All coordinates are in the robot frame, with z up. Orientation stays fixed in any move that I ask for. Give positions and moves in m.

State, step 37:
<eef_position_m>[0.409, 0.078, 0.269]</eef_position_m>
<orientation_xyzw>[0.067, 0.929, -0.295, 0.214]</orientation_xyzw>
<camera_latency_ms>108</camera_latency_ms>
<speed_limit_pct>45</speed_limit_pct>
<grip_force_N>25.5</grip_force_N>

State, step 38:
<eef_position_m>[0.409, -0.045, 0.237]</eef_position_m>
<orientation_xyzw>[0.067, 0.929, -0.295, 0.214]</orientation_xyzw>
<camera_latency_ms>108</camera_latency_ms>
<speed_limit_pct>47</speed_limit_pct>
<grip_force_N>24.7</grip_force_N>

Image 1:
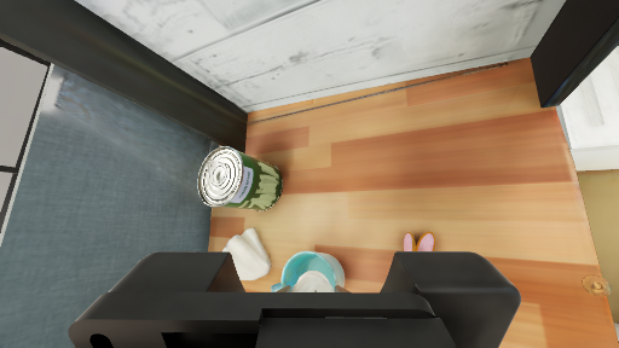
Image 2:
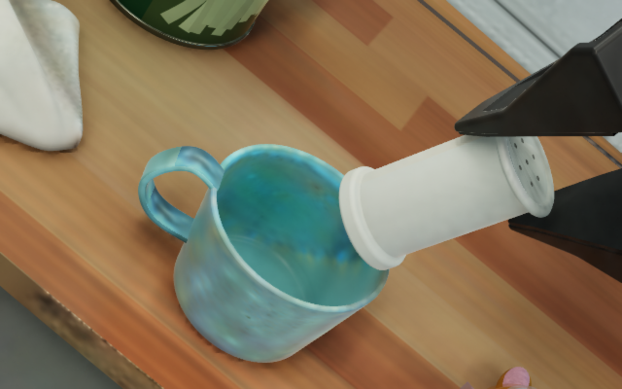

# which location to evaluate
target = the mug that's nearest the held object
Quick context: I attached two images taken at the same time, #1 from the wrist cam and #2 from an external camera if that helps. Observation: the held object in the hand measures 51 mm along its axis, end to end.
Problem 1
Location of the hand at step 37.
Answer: [0.409, 0.078, 0.269]
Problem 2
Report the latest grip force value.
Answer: 24.7 N
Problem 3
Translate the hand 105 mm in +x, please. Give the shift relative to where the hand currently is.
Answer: [0.105, 0.000, 0.000]
